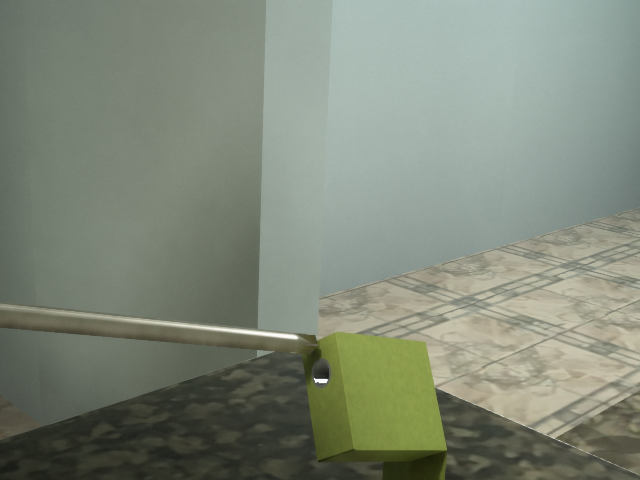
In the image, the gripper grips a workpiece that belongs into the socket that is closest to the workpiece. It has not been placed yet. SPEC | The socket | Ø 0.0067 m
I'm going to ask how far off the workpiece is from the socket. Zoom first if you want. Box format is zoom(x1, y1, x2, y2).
zoom(230, 300, 350, 420)
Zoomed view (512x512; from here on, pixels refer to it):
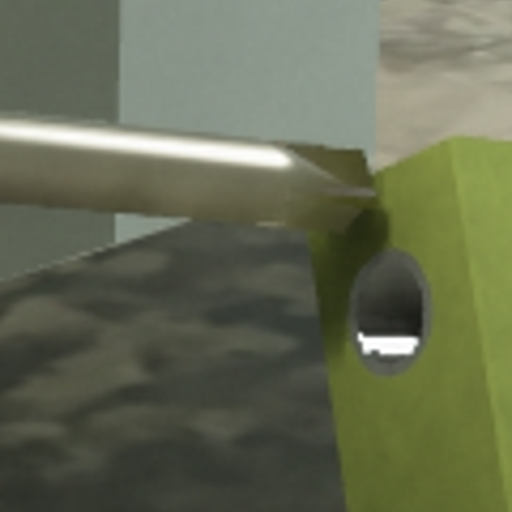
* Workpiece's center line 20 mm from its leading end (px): (131, 169)
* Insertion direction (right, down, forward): [0.75, 0.15, 0.65]
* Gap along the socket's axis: 0.8 mm
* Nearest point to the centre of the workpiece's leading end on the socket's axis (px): (380, 312)
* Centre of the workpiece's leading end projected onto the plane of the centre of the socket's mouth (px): (374, 192)
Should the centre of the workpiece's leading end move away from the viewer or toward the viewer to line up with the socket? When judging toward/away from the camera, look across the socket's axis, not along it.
Toward
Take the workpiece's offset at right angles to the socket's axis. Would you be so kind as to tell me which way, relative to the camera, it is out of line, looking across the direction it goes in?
Away from the camera
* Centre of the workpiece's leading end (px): (365, 191)
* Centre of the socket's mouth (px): (389, 312)
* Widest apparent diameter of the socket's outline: 103 px
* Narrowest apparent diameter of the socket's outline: 67 px
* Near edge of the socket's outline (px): (424, 316)
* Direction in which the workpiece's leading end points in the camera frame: [0.74, 0.15, 0.66]
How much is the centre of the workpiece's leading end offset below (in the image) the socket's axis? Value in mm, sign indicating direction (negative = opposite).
-7.8
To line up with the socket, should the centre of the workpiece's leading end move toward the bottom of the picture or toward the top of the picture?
Down
